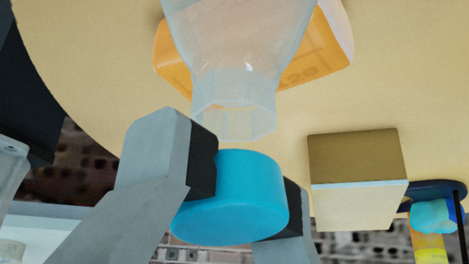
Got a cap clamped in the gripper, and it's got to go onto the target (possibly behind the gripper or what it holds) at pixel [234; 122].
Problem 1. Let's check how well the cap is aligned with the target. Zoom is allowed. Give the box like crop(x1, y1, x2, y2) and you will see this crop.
crop(150, 74, 340, 264)
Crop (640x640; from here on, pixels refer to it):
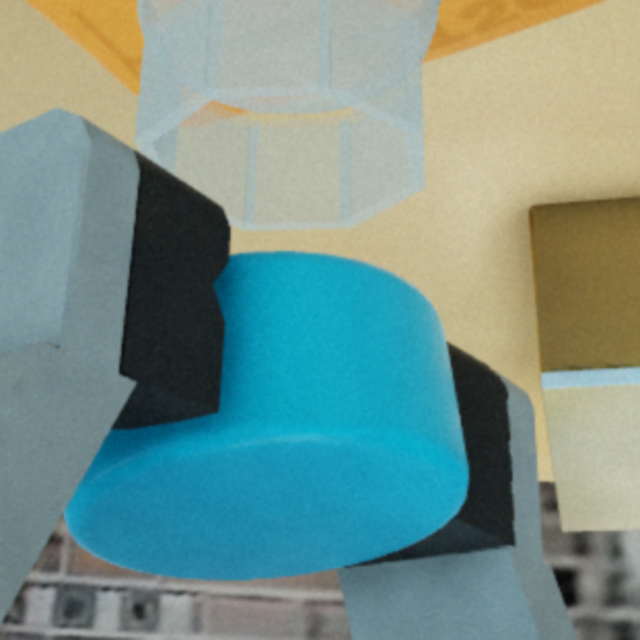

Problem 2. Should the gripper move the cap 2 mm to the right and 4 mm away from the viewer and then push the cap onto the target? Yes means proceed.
No. That move goes the wrong way. Swing the cap's rear end 6 deg to the left and 5 deg away from the viewer, pivoting on its leading end. Move the cap 2 mm to the right and 4 mm toward the viewer. Then slide it straight on.
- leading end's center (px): (254, 344)
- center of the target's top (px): (284, 165)
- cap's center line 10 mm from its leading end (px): (264, 458)
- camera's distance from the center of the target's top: 11.3 cm
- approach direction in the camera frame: [0.03, -0.87, 0.49]

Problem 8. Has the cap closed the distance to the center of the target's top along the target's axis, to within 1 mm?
no
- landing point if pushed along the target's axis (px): (261, 184)
